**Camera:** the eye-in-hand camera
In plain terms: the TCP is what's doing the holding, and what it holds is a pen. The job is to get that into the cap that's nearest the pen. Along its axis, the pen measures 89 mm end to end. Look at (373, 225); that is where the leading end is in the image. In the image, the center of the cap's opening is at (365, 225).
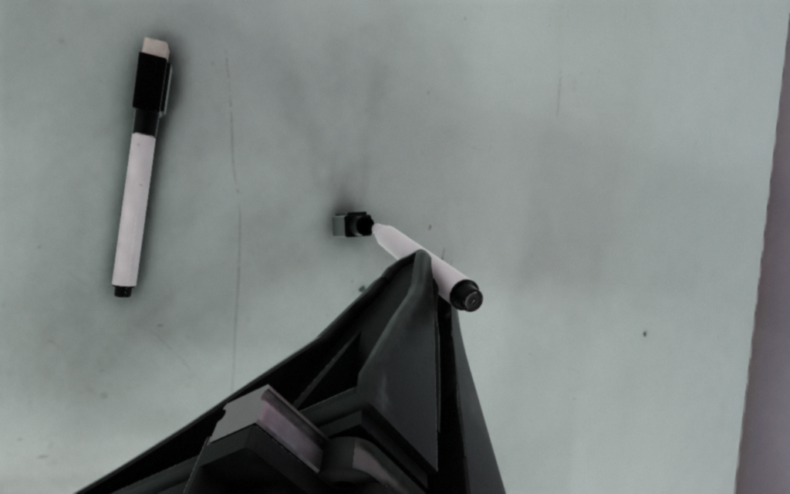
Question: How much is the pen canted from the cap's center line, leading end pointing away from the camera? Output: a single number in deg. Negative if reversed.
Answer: 2
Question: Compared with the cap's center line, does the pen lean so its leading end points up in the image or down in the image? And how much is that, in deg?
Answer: 13 deg up
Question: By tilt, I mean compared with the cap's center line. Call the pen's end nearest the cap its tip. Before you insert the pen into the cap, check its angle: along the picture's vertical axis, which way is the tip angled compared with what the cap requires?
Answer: Up
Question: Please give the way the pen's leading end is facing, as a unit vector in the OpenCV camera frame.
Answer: [-0.35, -0.27, 0.90]
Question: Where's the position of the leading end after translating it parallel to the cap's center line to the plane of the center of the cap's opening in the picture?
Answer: (365, 226)
